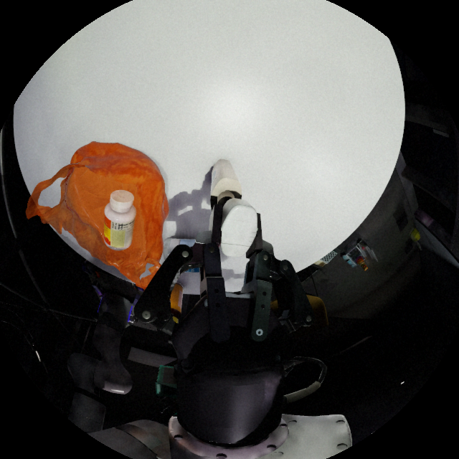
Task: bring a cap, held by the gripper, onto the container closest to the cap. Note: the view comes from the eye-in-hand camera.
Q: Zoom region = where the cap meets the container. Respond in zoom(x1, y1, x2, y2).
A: zoom(170, 180, 270, 280)
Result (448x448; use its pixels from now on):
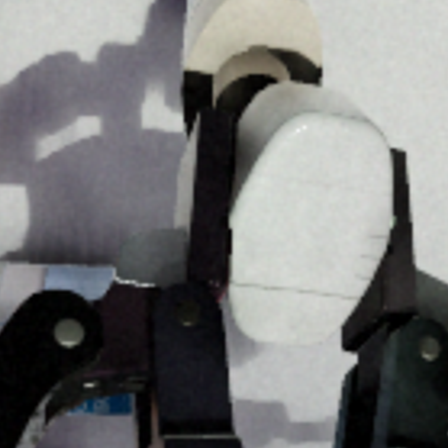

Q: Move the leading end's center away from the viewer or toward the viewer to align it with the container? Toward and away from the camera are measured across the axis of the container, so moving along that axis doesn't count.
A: Toward

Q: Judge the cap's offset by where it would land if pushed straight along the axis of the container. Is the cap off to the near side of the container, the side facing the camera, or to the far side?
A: far

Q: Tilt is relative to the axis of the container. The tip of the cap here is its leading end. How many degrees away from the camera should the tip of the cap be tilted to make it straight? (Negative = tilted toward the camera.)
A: -10.6°

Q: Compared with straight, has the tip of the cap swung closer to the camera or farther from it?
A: farther
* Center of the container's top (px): (255, 111)
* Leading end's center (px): (288, 192)
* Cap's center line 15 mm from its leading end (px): (302, 221)
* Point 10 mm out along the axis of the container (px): (259, 133)
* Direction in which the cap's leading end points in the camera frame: [-0.14, -0.40, 0.90]
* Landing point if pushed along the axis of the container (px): (280, 148)
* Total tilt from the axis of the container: 11.7 degrees
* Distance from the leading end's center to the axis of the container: 11.0 mm
